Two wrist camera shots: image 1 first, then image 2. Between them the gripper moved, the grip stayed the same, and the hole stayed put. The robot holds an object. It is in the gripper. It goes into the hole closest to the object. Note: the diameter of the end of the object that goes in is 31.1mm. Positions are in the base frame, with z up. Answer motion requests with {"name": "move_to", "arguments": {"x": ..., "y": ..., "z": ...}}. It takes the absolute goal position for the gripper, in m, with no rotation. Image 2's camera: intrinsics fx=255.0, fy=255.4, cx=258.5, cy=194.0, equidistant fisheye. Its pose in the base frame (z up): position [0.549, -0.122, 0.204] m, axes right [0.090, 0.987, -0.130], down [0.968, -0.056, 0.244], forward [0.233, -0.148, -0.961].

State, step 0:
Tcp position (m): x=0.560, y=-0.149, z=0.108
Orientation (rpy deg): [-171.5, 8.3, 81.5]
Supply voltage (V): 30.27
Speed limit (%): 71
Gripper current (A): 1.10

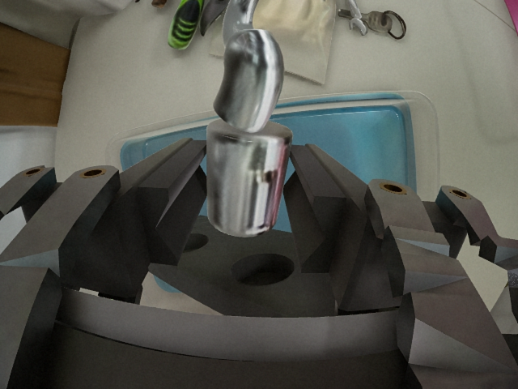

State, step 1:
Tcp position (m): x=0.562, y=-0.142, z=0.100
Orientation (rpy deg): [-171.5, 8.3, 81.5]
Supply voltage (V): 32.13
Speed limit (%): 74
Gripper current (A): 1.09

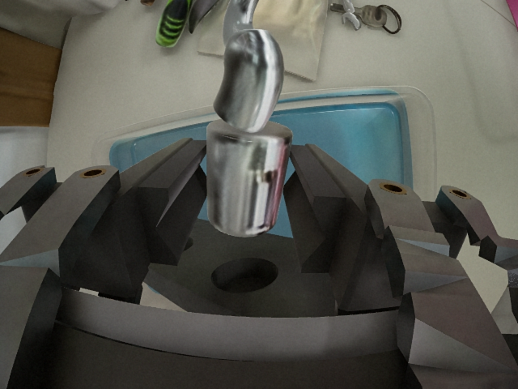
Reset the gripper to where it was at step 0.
{"name": "move_to", "arguments": {"x": 0.560, "y": -0.149, "z": 0.108}}
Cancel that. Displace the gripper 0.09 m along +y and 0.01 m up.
{"name": "move_to", "arguments": {"x": 0.562, "y": -0.052, "z": 0.110}}
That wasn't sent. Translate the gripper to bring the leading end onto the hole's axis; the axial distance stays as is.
{"name": "move_to", "arguments": {"x": 0.562, "y": -0.144, "z": 0.101}}
